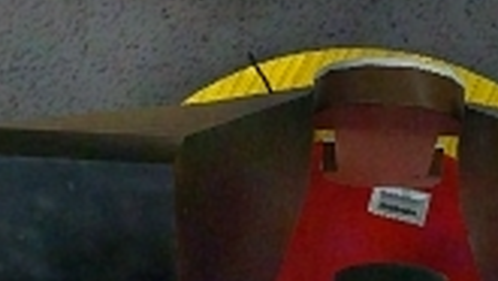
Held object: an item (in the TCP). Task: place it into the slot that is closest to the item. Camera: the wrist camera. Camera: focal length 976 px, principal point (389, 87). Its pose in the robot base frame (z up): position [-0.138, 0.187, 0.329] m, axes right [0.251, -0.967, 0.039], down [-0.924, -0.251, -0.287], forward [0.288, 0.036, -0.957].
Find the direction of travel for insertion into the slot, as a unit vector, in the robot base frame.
[0.00, 0.00, -1.00]

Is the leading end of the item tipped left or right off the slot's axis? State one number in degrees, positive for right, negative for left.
1

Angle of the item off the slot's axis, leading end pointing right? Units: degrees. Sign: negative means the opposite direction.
1

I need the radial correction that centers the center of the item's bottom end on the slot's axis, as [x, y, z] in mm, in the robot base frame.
[-2.3, -5.7, 0.0]

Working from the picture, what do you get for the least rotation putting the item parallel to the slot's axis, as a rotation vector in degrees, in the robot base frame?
[1, 0, 0]

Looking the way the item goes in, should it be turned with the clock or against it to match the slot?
With it

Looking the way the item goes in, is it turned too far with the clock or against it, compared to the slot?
Against it

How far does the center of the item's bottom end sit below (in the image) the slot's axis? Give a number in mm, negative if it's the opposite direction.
-3.7

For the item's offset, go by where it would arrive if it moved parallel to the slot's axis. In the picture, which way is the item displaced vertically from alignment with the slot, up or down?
Up

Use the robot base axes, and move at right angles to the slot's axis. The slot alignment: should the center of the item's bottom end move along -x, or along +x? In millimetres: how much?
-x, 2.3 mm

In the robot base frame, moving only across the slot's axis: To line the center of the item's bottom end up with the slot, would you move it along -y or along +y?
-y

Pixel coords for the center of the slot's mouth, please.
(399, 202)

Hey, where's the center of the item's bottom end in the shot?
(379, 184)

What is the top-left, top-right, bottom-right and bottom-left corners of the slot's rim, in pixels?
(379, 185), (425, 197), (419, 220), (373, 208)

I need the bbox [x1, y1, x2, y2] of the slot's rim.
[373, 185, 425, 220]

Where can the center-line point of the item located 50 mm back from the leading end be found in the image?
(385, 133)

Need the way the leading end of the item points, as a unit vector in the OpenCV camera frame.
[-0.03, 0.29, 0.96]

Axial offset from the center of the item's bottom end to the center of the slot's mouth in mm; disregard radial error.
Unclear when looking along the axis: roughly 0 to 18 mm. A side view would settle it.

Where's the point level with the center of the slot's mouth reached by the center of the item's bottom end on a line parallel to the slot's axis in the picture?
(379, 187)
